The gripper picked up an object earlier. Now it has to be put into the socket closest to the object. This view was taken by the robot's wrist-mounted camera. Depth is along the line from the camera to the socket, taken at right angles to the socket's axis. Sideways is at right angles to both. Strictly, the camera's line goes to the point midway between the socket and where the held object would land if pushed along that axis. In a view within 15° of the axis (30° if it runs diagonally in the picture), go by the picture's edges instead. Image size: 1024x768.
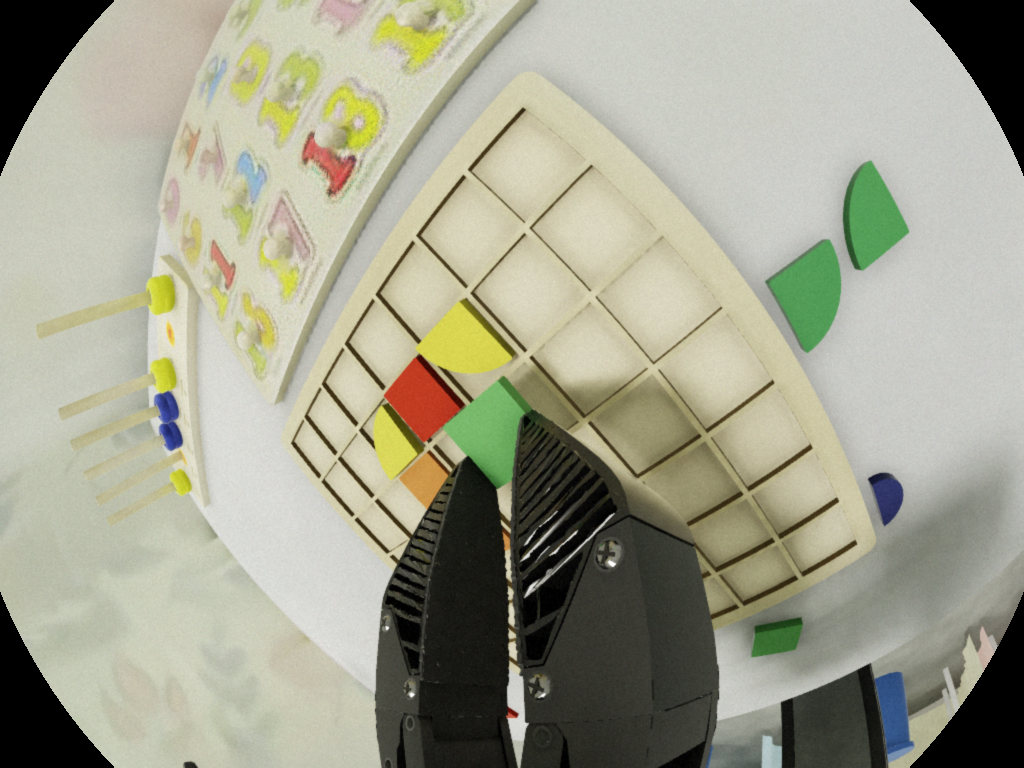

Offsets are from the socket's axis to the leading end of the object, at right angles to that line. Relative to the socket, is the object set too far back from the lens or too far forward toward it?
Too far forward toward the lens, 2.4 mm.
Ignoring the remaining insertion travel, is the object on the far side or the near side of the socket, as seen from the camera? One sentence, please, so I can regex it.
It is on the near side.
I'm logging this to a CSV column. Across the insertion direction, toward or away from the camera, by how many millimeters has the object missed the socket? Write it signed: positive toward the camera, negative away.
2.4
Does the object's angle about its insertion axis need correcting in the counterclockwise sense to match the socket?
Yes.
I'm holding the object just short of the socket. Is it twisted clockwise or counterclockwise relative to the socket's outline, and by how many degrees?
Clockwise, 2 degrees.
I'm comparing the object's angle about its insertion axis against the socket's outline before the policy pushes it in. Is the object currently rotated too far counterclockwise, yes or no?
No.
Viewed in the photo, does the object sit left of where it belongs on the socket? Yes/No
Yes
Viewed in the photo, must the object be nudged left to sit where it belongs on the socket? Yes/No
No
